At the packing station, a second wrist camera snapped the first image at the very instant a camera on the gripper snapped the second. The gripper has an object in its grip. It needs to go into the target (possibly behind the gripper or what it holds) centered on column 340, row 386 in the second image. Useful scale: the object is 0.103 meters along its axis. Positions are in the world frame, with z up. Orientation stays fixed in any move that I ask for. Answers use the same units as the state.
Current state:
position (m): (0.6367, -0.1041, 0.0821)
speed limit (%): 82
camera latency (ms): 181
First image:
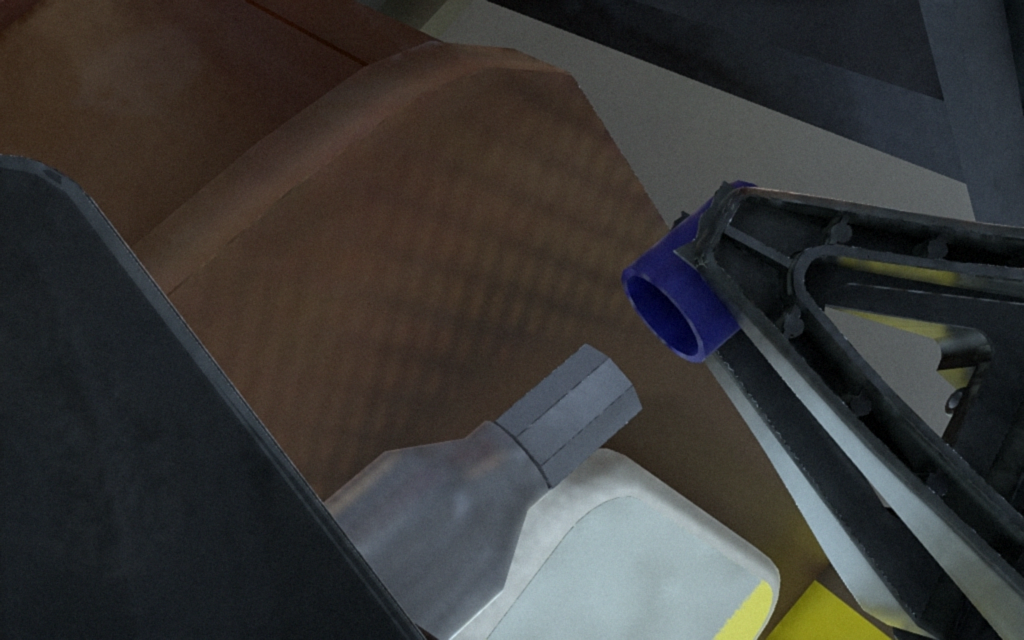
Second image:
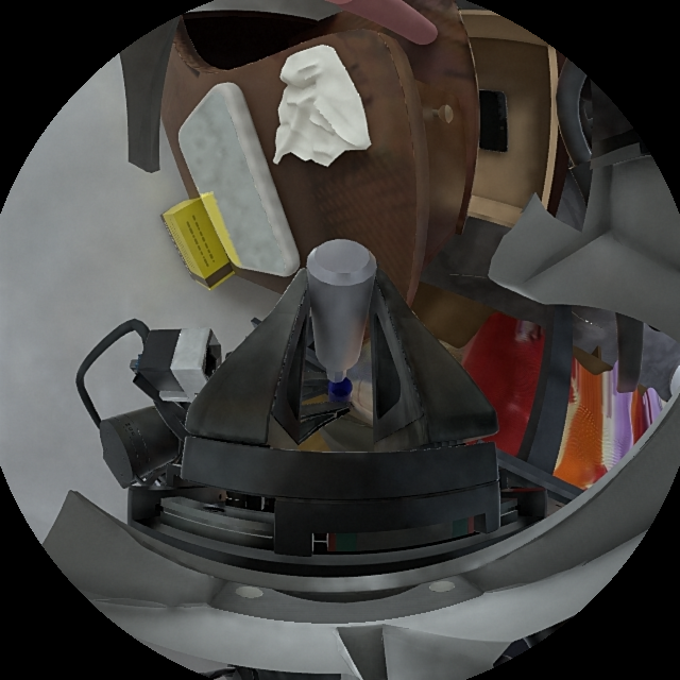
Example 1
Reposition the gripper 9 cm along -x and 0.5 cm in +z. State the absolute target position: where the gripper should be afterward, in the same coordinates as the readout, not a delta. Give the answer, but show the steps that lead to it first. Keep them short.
Now at (0.6367, -0.1041, 0.0821)
Move by (-0.0900, 0.0000, 0.0050)
x: 0.6367 - 0.0900 = 0.5467
y: -0.1041 + 0.0000 = -0.1041
z: 0.0821 + 0.0050 = 0.0871
So: (0.5467, -0.1041, 0.0871)

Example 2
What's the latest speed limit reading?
82%
